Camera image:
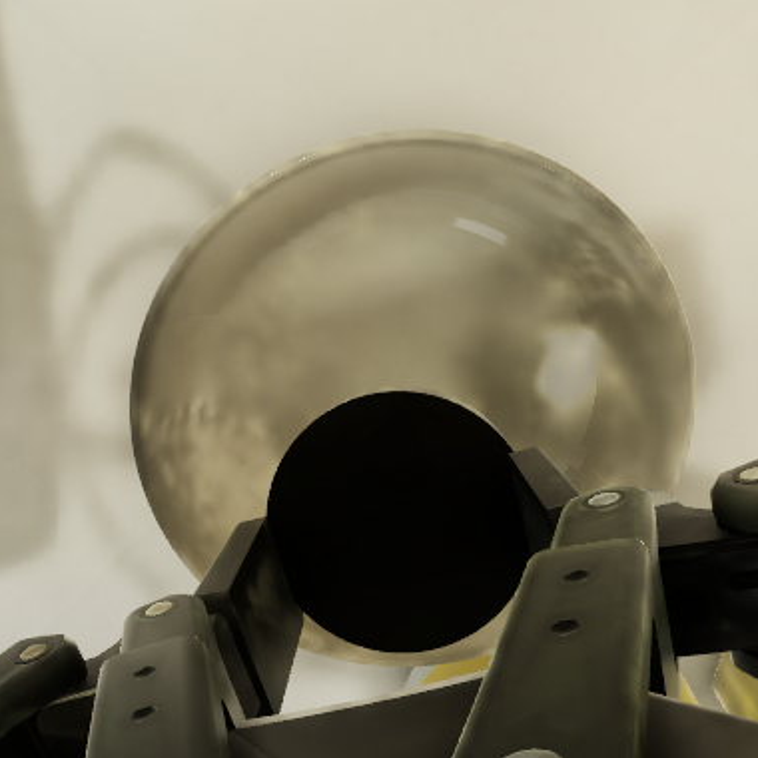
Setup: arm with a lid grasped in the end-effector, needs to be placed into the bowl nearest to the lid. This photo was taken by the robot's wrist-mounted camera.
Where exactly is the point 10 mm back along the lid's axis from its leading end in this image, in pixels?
(400, 521)

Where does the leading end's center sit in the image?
(403, 510)

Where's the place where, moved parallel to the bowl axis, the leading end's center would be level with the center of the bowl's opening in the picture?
(390, 443)

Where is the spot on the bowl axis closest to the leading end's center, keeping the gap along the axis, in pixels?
(444, 499)

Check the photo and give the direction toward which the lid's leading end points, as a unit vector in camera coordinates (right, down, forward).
[-0.01, -0.11, 0.99]

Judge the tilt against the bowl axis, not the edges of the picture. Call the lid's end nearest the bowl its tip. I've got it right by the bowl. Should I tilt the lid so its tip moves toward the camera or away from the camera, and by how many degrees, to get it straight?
Tip toward the camera, 16.7°

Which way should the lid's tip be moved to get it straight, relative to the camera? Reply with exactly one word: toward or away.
toward

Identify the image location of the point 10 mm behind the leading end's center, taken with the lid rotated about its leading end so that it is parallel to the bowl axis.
(407, 535)

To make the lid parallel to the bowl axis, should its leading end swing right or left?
Left

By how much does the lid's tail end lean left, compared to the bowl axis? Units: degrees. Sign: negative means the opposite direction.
+3.6

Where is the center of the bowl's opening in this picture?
(424, 433)

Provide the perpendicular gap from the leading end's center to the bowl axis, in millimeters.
9 mm
